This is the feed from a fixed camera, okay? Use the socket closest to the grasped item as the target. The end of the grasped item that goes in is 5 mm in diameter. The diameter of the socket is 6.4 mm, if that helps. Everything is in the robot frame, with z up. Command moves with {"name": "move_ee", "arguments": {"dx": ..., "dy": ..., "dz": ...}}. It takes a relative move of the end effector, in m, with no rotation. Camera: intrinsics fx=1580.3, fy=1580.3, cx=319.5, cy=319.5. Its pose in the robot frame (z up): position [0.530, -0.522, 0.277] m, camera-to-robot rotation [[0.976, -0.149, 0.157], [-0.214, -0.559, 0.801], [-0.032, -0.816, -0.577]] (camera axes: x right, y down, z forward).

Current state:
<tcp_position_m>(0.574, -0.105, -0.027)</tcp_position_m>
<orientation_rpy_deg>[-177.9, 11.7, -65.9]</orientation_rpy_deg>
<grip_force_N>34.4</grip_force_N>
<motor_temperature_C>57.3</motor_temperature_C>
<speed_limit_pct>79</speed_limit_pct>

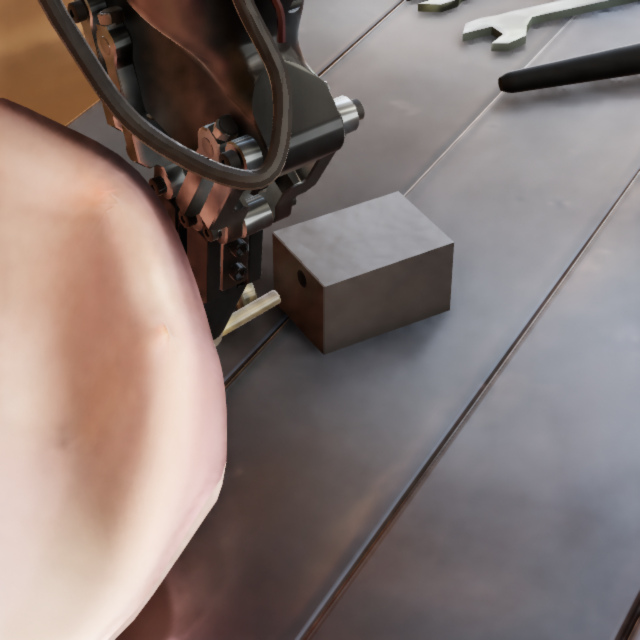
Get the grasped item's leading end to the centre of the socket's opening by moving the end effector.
{"name": "move_ee", "arguments": {"dx": 0.010, "dy": 0.010, "dz": -0.001}}
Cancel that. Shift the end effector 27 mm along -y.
{"name": "move_ee", "arguments": {"dx": 0.000, "dy": -0.027, "dz": 0.000}}
